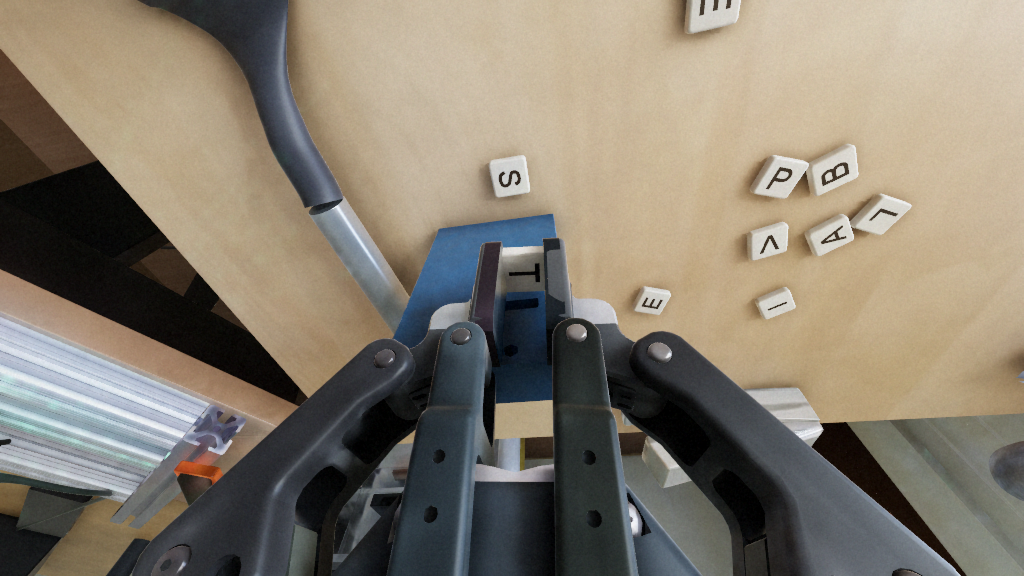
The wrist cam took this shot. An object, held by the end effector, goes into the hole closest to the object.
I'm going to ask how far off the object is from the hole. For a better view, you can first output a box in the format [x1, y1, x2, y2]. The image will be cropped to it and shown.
[470, 220, 590, 340]
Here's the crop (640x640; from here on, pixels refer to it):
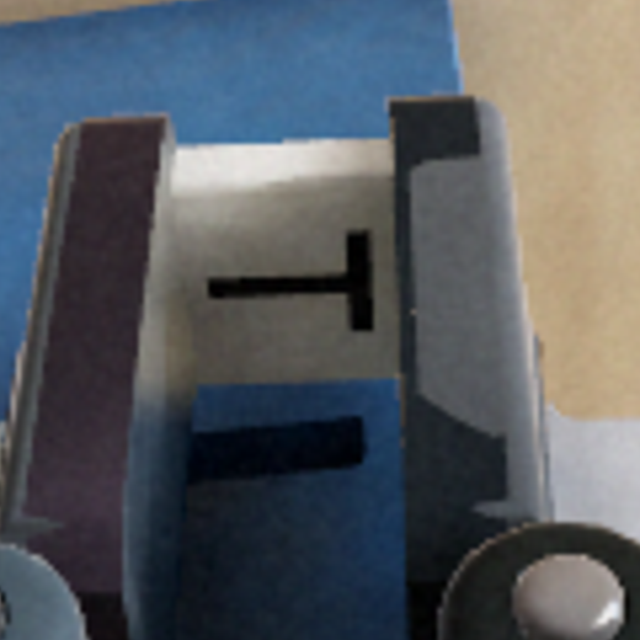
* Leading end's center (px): (297, 368)
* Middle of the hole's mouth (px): (226, 454)
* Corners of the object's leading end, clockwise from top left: (171, 353), (424, 344), (427, 383), (168, 392)
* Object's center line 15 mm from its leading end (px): (285, 206)
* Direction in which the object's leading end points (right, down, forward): [0.08, 0.73, 0.68]
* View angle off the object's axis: 47°
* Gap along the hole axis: 4 mm
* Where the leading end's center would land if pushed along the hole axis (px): (305, 415)
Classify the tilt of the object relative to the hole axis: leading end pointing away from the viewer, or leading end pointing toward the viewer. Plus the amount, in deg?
Away, 6°
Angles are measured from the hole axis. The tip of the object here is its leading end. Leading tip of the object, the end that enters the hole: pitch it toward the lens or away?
Toward the lens
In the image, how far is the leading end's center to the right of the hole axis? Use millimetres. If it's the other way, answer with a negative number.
6
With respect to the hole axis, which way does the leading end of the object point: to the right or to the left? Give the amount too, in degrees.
Left, 4°
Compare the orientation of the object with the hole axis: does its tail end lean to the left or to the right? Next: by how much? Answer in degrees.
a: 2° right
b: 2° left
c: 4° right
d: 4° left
c
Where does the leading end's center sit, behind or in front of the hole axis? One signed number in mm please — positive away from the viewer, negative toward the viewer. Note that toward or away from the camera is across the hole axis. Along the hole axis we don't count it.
3
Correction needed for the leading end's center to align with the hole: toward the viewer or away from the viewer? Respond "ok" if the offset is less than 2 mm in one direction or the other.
Toward
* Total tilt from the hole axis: 7°
